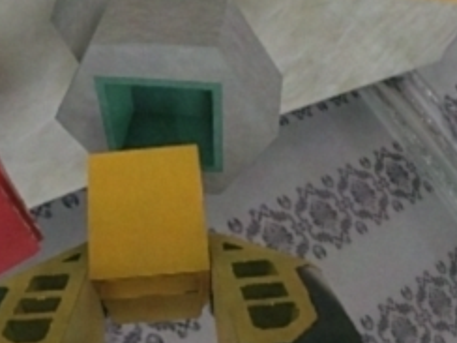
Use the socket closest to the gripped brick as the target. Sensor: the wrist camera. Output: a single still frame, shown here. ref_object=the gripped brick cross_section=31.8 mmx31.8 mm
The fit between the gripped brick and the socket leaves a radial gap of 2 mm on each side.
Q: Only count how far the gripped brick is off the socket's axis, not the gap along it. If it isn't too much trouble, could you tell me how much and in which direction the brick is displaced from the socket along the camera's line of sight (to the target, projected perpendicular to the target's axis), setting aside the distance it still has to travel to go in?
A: 1.8 mm toward the camera
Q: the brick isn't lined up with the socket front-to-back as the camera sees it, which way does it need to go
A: back, away from the camera
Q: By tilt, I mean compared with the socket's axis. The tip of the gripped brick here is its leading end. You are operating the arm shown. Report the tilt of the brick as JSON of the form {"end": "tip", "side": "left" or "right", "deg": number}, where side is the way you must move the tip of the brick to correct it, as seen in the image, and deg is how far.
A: {"end": "tip", "side": "right", "deg": 17}
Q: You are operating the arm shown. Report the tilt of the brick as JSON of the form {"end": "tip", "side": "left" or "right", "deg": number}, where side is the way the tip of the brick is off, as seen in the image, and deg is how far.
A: {"end": "tip", "side": "left", "deg": 17}
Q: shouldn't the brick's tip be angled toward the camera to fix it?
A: no
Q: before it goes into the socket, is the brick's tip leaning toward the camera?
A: yes
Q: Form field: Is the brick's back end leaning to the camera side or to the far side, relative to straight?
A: The back end leans 9° to the far side.
